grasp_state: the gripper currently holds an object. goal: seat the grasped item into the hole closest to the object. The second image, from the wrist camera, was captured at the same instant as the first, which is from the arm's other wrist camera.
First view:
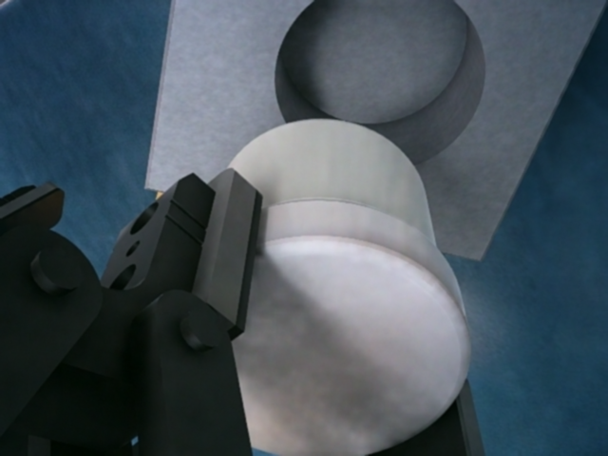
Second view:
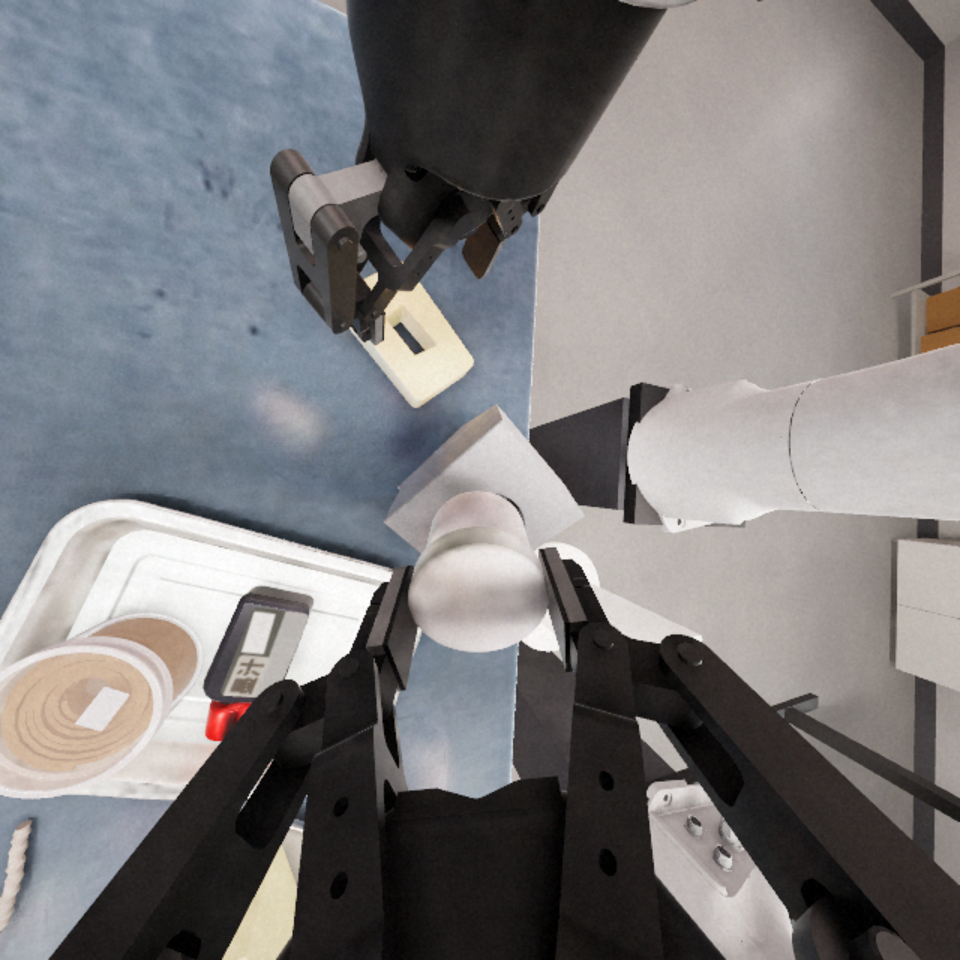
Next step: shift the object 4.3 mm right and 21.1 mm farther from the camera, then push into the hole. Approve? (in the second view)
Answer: Yes. It's already straight, so go ahead.
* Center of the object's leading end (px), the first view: [321, 208]
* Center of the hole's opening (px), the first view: [379, 82]
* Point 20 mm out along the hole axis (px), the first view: [384, 117]
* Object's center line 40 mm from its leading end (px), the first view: [318, 328]
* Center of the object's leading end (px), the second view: [477, 530]
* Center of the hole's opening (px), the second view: [484, 528]
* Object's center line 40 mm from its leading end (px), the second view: [478, 586]
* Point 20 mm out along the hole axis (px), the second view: [485, 546]
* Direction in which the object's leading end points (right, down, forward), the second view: [-0.02, -0.40, 0.91]
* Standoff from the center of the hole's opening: 34.0 mm
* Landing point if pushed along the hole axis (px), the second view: [477, 499]
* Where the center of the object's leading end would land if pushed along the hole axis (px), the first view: [321, 138]

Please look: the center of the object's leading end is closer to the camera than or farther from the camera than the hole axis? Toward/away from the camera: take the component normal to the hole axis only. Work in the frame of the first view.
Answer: Farther

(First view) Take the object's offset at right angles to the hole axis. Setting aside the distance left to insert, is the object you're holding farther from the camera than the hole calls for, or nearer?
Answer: Farther
